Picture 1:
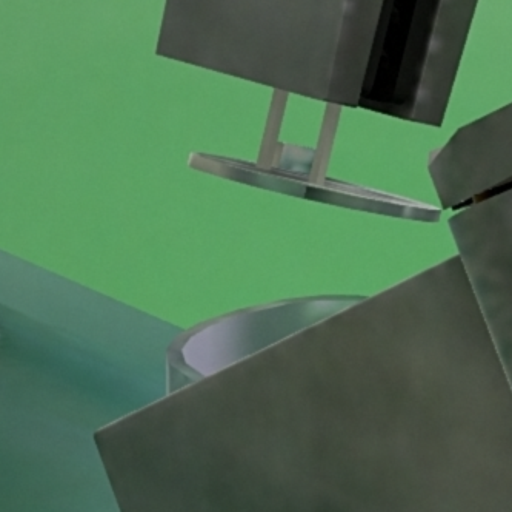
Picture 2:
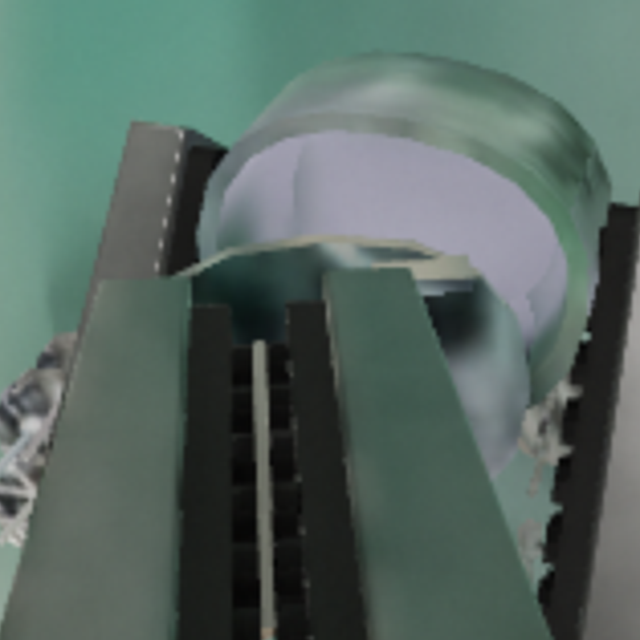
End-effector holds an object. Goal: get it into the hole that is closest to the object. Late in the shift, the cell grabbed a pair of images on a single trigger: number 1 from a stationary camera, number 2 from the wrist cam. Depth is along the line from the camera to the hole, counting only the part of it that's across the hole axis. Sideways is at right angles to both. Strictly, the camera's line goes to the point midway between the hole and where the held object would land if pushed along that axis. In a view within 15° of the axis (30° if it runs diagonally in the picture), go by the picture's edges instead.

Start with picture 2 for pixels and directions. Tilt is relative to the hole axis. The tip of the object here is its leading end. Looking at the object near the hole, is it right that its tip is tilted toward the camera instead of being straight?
No

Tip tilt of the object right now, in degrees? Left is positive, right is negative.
+17°

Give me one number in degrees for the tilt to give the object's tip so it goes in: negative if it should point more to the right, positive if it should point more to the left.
-17°
